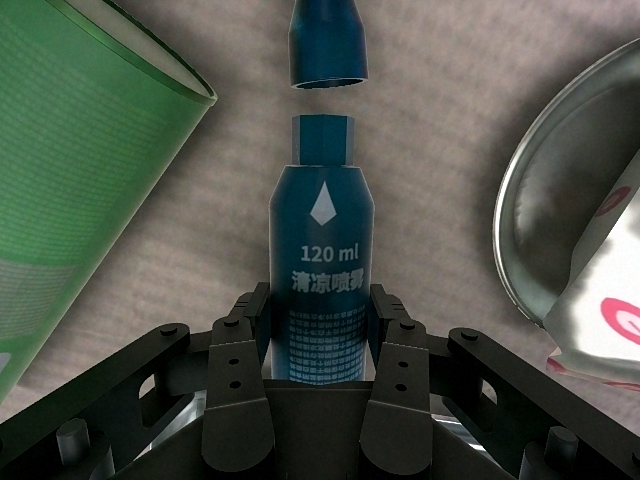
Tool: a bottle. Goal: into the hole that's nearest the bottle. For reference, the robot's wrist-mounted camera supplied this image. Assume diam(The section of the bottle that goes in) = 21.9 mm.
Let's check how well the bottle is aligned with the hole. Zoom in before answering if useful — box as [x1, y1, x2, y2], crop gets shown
[170, 30, 460, 320]
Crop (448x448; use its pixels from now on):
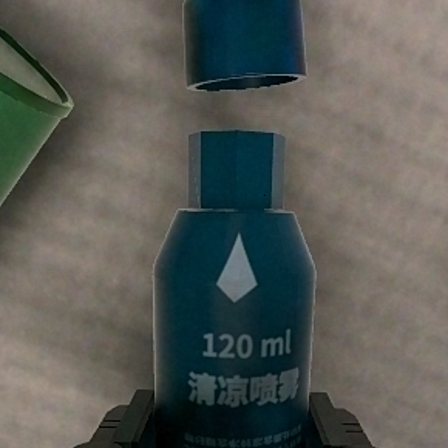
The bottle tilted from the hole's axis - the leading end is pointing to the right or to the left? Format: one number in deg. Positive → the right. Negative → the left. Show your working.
Leading end at (237, 136)
50 mm back along its center line: (232, 333)
If it were straight, that would be at (251, 328)
The difference has a component of 17.9 px to the left
At about 3.68 px/mm, that's 17.9 / 3.68 = 4.9 mm
Its back end leans asin(4.9 / 50) = 6° that way, so its leading end points to the right
Answer: 6
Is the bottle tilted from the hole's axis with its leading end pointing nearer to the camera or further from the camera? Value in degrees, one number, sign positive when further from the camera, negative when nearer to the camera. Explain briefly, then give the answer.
If it were straight, the bottle would be seen about 89° from end-on
It's seen about 84° from end-on
Its back end leans 89 - 84 = 5° nearer to the camera, so its leading end points further from the camera
Answer: 5
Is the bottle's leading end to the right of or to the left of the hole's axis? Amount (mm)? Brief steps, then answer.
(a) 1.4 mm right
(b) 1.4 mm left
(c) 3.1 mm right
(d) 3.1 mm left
Leading end at (237, 136), hole at (246, 83)
Gap along the axis ≈ 11.7 mm
Pushed straight in, it lands at (233, 83)
Its miss has a component of 13.1 px to the left
Scale that way ≈ 4.19 px/mm
Offset = 13.1 / 4.19 = 3.1 mm
Answer: d
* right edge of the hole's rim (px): (298, 78)
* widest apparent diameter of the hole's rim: 103 px
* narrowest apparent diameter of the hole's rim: 11 px
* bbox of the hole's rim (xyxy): [195, 75, 298, 90]
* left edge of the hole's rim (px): (194, 88)
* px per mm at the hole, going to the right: 4.2
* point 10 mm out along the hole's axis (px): (249, 127)
